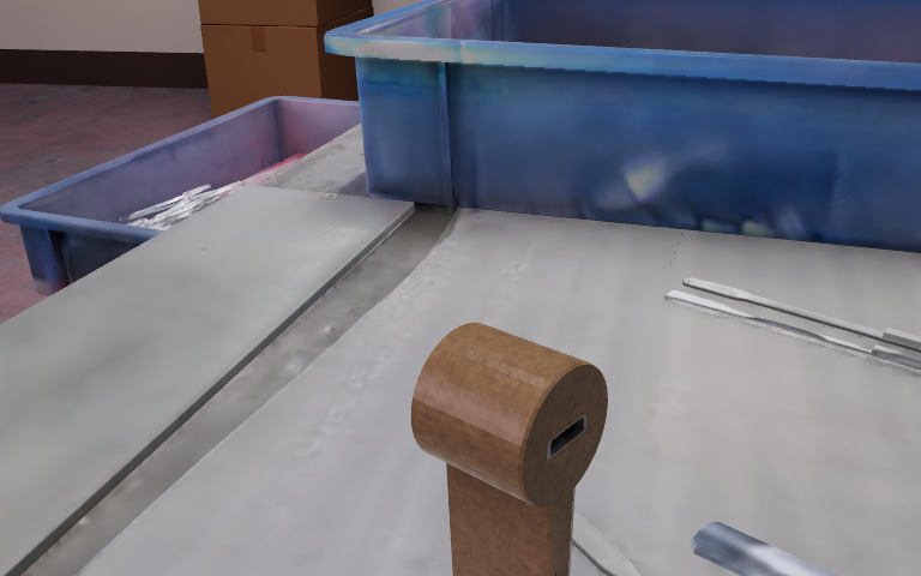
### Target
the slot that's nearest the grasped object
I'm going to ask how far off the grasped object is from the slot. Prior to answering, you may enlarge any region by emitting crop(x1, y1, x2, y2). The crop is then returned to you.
crop(460, 176, 860, 576)
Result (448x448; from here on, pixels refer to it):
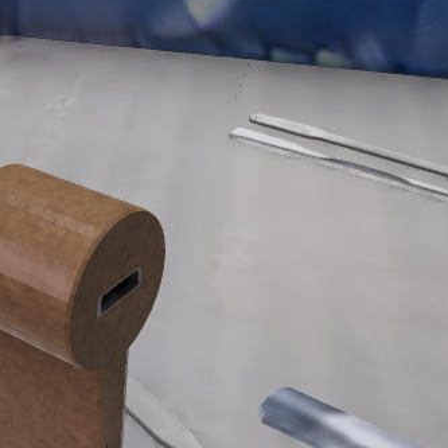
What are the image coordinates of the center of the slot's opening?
x=120, y=291
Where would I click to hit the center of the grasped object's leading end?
x=266, y=399
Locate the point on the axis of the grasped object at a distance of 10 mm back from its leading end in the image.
x=341, y=433
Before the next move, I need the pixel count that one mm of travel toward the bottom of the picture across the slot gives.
7.0
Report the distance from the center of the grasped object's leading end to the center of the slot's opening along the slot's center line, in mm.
25
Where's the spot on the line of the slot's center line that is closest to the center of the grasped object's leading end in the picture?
x=283, y=360
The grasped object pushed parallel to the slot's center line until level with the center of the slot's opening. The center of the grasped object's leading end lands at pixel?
x=103, y=325
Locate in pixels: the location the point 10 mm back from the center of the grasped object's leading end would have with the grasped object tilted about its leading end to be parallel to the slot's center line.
x=341, y=433
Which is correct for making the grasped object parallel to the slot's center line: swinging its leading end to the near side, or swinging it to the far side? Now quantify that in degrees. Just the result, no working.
0 deg
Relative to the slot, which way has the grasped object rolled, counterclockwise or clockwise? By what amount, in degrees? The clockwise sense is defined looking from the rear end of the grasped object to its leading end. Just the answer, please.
3 deg clockwise
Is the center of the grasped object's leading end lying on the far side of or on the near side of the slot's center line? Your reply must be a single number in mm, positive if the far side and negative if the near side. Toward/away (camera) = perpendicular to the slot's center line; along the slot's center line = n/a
-1
